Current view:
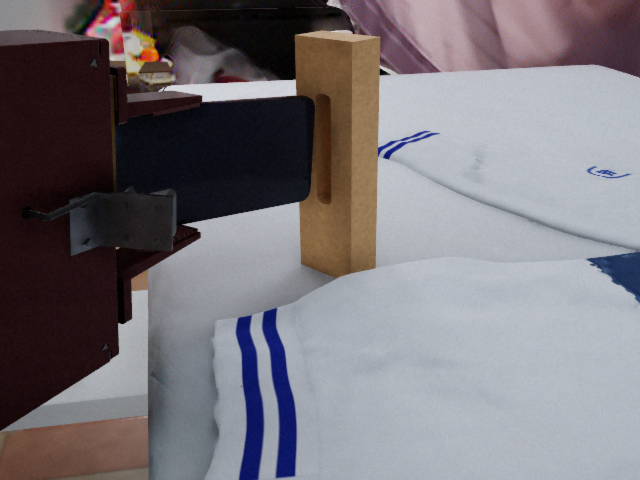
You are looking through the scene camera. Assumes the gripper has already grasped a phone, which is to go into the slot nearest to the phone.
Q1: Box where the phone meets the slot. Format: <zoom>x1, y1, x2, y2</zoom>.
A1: <zoom>50, 10, 360, 320</zoom>
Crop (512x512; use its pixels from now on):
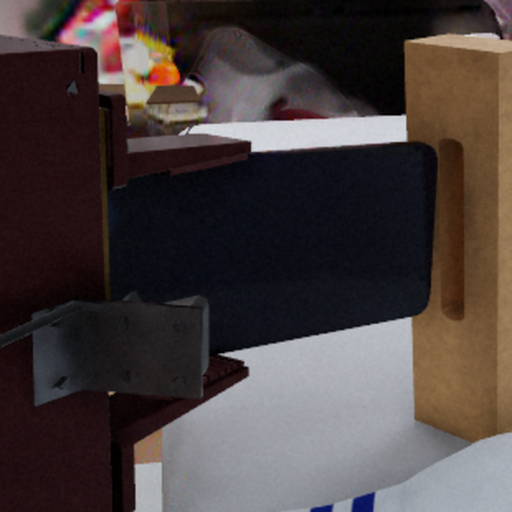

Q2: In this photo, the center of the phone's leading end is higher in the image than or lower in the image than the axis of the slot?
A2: higher

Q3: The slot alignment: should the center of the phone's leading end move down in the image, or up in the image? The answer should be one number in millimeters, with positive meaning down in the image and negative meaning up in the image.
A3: 4.3

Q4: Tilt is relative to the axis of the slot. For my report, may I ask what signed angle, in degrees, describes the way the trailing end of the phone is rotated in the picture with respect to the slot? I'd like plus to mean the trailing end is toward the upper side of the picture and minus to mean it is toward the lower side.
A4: +8°

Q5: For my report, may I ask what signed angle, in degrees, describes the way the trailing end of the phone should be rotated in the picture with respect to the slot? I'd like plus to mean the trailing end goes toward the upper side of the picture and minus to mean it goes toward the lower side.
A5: -8°

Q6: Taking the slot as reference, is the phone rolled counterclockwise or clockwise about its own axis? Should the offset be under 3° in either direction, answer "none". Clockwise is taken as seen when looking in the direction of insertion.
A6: none

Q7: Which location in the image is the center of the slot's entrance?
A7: (451, 232)

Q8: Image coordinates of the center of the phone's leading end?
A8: (430, 228)

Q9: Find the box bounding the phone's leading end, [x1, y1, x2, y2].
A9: [421, 148, 440, 305]

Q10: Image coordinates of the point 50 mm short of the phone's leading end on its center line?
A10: (334, 241)

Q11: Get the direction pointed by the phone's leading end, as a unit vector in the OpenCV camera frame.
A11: [0.75, -0.18, 0.64]

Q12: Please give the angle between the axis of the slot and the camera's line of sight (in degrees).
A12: 45°

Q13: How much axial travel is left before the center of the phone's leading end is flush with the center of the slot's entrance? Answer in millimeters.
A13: 10.4 mm

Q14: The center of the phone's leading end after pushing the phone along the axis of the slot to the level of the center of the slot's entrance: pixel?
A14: (447, 223)
